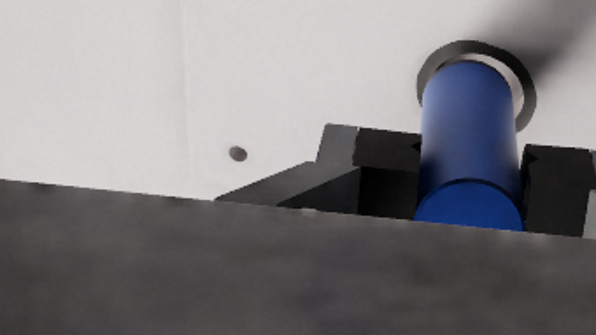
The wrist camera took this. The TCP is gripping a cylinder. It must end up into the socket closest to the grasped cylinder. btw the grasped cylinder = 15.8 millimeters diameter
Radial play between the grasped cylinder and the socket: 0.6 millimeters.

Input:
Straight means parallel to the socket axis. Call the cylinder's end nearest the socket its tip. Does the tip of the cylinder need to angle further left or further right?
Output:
Further right
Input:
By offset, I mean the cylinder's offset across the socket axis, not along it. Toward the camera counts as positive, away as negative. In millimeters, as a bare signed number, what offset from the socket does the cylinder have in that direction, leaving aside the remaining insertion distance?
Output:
2.0
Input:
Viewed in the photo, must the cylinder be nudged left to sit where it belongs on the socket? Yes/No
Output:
No
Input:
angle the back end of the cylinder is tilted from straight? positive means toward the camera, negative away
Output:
+14.6°
